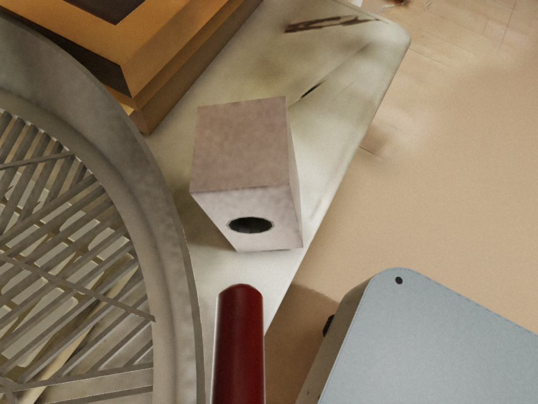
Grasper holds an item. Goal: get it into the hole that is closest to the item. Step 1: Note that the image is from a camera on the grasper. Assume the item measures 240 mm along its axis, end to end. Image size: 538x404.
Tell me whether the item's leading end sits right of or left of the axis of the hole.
Left
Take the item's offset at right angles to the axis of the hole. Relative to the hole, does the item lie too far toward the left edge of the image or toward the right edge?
It lies too far toward the left edge.
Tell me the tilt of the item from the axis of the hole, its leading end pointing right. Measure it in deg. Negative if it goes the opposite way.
0
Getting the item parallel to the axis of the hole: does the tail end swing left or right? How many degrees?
0 deg
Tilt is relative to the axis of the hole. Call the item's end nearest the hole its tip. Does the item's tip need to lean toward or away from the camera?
It needs to lean toward the camera.
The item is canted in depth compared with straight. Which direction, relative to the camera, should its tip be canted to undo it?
Toward the camera
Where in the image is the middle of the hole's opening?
[250, 225]
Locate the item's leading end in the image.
[240, 289]
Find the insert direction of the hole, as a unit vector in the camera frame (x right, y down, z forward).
[-0.02, -0.90, 0.44]
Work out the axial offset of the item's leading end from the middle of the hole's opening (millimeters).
30.5 mm
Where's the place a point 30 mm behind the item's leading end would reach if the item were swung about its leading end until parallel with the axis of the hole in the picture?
[238, 362]
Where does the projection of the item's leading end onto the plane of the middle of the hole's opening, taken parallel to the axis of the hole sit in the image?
[241, 226]
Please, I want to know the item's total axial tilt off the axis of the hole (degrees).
10 deg
